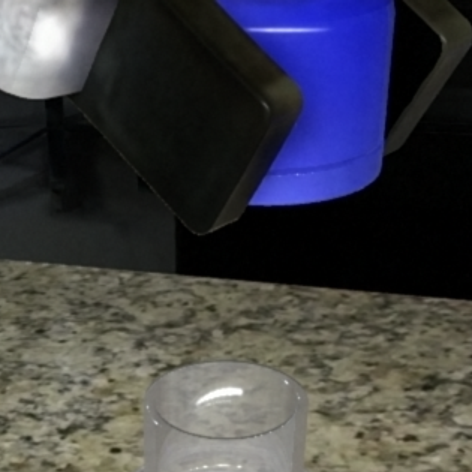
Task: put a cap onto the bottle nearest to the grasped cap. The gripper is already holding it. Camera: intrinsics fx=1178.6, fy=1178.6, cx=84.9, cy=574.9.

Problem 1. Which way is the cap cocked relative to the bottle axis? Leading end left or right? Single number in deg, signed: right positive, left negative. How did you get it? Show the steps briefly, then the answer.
Leading end at (267, 167)
20 mm back along its center line: (275, 11)
If it were straight, that would be at (275, 12)
The difference has a component of 0.2 px right
At about 7.86 px/mm, that's 0.2 / 7.86 = 0.0 mm
Its upper end leans asin(0.0 / 20) = 0° that way
Final answer: 0
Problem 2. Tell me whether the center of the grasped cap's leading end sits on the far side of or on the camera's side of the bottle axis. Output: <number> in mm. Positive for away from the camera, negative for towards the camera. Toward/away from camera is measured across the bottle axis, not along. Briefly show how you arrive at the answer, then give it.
Leading end at (267, 167), bottle at (225, 399)
Gap along the axis ≈ 33.5 mm
Pushed straight on, it lands at (257, 379)
Its miss has a component of 20.6 px away from the camera
Scale that way ≈ 3.26 px/mm
Offset = 20.6 / 3.26 = 6.3 mm
Final answer: 6.3
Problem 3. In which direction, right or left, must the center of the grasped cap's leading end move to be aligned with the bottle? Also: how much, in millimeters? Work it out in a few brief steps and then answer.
Leading end at (267, 167), bottle at (225, 399)
Gap along the axis ≈ 33.5 mm
Pushed straight on, it lands at (257, 379)
Its miss has a component of 31.1 px right
Scale that way ≈ 6.49 px/mm
Offset = 31.1 / 6.49 = 4.8 mm
Final answer: Left, 4.8 mm
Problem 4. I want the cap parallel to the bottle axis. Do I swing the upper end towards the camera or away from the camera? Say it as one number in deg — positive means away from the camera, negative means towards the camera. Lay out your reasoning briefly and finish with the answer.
If it were straight, the cap would be seen about 70° from end-on
It's seen about 72° from end-on
Its upper end leans 72 - 70 = 2° away from the camera, so its leading end points towards the camera
Final answer: -2
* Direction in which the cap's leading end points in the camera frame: [0.04, 0.80, 0.60]
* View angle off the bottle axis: 60 degrees
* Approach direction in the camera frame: [0.05, 0.78, 0.63]
